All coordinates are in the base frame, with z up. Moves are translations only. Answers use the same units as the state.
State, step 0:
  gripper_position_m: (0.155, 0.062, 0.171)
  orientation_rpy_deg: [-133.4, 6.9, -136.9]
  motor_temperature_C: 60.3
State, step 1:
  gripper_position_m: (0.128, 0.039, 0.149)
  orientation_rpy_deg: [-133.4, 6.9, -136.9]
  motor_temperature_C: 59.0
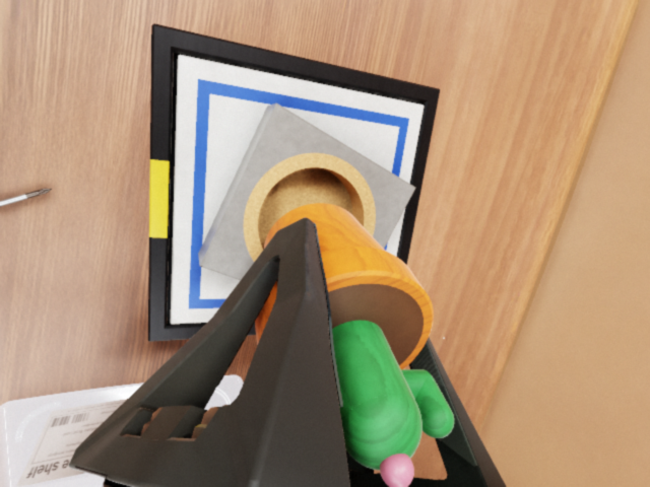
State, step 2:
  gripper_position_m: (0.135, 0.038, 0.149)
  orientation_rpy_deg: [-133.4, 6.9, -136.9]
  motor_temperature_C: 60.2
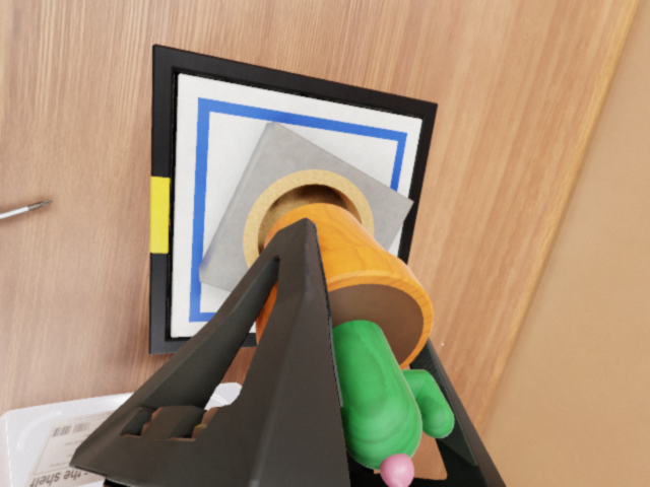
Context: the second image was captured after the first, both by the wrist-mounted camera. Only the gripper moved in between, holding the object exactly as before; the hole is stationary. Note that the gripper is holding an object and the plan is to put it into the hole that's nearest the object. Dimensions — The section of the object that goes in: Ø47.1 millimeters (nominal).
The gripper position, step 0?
(0.155, 0.062, 0.171)
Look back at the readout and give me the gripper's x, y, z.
(0.135, 0.038, 0.149)
